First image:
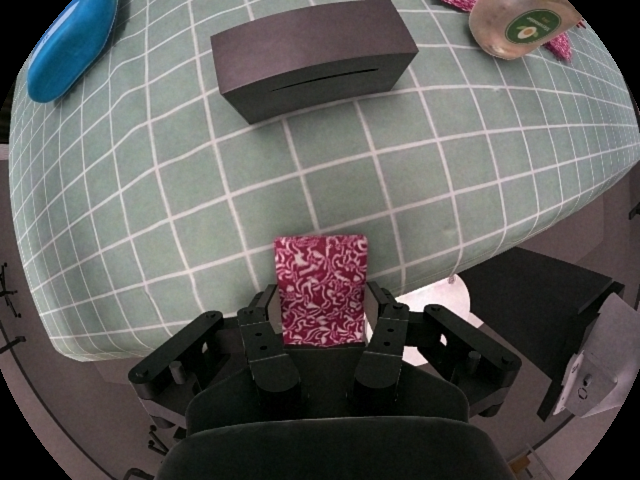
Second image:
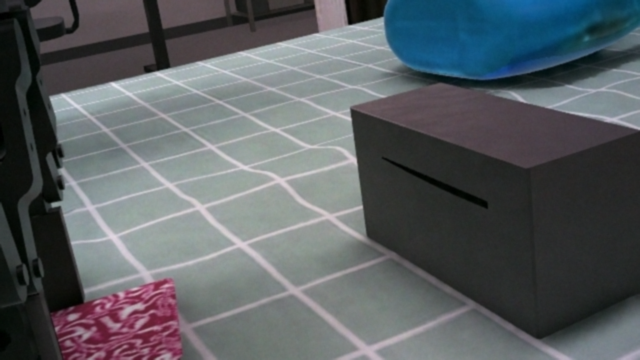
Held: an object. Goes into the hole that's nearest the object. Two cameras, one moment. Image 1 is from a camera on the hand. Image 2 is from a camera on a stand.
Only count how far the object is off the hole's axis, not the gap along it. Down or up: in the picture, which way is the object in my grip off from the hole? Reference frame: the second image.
down

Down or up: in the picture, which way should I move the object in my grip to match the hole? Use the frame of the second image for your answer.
up

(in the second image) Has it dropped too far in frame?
Yes

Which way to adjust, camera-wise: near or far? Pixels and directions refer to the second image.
Near.

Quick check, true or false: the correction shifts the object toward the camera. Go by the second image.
True

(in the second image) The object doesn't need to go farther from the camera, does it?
No, it doesn't.

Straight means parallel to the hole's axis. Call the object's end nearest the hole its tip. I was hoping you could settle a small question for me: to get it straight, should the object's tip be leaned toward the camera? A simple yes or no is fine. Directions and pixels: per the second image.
No

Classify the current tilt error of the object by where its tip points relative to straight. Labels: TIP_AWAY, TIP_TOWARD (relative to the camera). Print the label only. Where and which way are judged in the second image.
TIP_TOWARD
